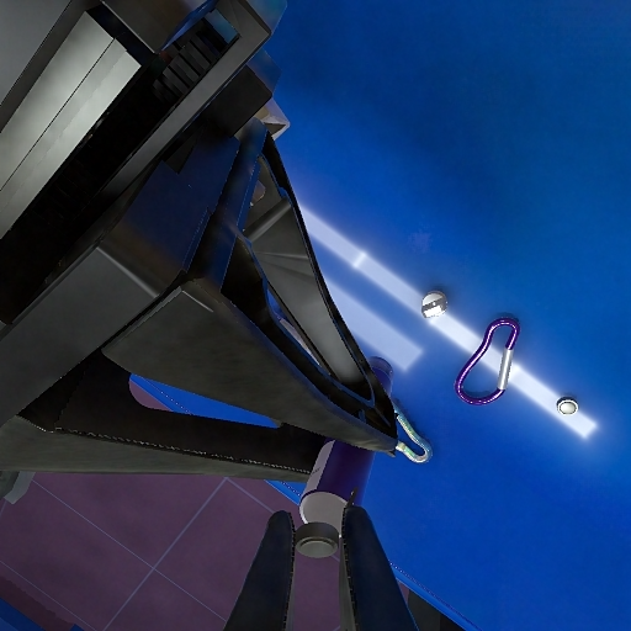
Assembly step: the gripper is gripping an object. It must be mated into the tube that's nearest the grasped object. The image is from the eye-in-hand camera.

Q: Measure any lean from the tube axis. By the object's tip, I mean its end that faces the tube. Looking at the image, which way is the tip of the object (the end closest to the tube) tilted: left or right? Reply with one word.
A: left
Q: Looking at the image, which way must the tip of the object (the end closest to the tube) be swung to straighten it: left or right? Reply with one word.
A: right
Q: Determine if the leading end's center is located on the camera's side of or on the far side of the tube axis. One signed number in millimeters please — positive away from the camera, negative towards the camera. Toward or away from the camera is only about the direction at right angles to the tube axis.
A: 0
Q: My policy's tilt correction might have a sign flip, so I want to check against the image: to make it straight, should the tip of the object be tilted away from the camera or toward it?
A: The tip should be tilted away from the camera.
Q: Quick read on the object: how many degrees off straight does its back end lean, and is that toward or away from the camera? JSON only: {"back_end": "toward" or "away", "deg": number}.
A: {"back_end": "away", "deg": 10.3}
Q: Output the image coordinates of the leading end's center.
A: [317, 532]
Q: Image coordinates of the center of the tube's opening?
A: [327, 515]
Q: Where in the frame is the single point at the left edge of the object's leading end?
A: [295, 530]
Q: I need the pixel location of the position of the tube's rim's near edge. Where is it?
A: [334, 497]
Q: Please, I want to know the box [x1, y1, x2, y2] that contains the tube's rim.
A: [303, 494, 352, 534]
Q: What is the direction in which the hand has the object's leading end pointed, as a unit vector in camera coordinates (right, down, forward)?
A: [0.02, -0.61, 0.79]
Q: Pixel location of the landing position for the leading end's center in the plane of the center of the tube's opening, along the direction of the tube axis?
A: [323, 514]
